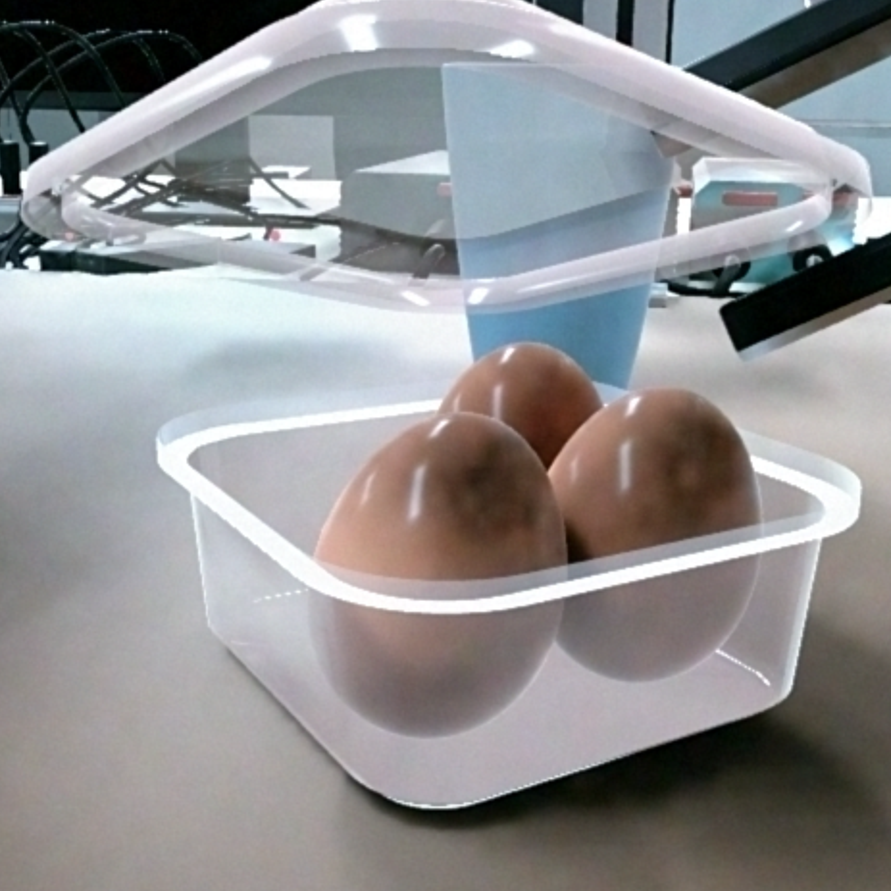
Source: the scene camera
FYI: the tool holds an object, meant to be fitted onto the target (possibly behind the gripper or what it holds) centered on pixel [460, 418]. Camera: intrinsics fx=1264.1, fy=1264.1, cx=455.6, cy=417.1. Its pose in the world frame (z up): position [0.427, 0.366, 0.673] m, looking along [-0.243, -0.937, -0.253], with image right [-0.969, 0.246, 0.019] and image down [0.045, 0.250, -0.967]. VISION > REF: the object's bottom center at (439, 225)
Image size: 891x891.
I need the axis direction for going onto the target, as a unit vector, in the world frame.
[0.00, 0.00, -1.00]
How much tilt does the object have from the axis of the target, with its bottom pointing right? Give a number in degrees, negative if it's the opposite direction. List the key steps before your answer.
Bottom at (439, 225)
10 mm back along its center line: (440, 160)
If it were straight, that would be at (441, 156)
The difference has a component of 0.4 px left
At about 6.72 px/mm, that's 0.4 / 6.72 = 0.1 mm
Its tail end leans asin(0.1 / 10) = 1° that way, so its bottom points right
=> 1
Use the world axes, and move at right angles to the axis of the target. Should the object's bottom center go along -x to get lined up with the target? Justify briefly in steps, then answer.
Move right ≈ 3.6 mm, along [-0.97, 0.25, 0.00]
Move farther from the camera ≈ 3.5 mm, along [-0.25, -0.97, 0.00]
x: 3.6 × -0.97 + 3.5 × -0.25 = -4.4 mm
=> yes
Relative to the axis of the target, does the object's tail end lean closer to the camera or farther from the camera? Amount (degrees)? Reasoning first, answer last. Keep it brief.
If it were straight, the object would be seen about 84° from end-on
It's seen about 106° from end-on
Its tail end leans 106 - 84 = 22° farther from the camera, so its bottom points closer to the camera
=> farther, 22°
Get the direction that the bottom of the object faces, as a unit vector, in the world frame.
[0.09, 0.37, -0.93]
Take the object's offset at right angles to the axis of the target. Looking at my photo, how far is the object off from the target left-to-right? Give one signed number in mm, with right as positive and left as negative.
-3.6 mm
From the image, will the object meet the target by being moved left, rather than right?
No
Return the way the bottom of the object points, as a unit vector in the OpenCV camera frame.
[-0.01, 0.99, -0.13]
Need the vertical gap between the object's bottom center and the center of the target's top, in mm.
30.6 mm
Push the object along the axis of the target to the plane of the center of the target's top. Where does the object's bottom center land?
(436, 423)
